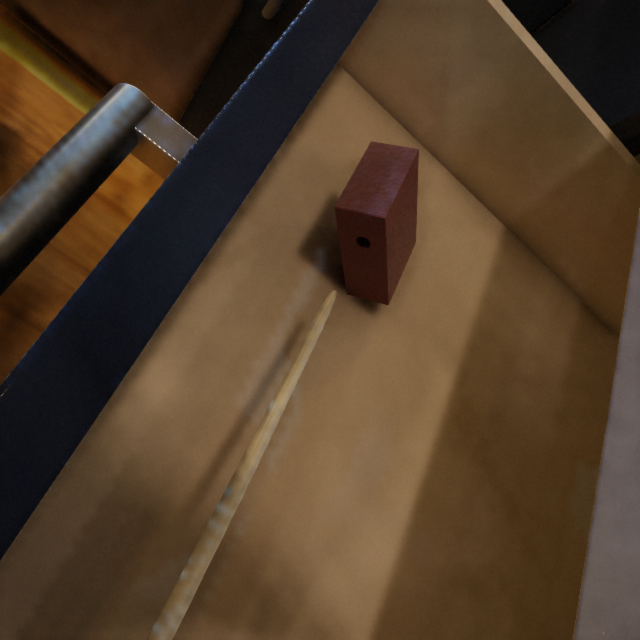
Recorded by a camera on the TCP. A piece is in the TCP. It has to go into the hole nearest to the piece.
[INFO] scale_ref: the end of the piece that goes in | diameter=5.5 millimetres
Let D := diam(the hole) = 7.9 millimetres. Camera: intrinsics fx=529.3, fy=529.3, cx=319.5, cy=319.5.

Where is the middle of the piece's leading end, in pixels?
[334, 291]
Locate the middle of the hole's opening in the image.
[363, 242]
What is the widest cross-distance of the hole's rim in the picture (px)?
15
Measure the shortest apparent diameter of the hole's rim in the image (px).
10
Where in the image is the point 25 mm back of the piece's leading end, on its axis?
[318, 323]
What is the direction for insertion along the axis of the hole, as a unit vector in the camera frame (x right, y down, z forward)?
[0.40, -0.78, 0.48]
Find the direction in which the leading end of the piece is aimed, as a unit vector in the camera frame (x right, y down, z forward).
[0.32, -0.63, 0.70]
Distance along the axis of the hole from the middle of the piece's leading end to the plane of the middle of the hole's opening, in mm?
32.4 mm
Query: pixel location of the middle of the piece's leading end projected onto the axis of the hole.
[339, 289]
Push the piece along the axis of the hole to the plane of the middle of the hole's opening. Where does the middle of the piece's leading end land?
[358, 244]
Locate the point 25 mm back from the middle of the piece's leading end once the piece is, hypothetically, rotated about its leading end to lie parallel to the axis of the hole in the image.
[314, 331]
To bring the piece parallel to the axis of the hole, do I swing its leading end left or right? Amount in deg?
0.0°
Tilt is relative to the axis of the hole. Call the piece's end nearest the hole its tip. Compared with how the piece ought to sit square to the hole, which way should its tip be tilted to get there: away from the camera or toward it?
Toward it
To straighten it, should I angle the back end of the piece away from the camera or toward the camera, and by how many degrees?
Away from the camera, 16.1 degrees
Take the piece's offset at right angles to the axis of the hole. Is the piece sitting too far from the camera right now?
Yes
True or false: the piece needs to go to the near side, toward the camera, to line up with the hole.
True
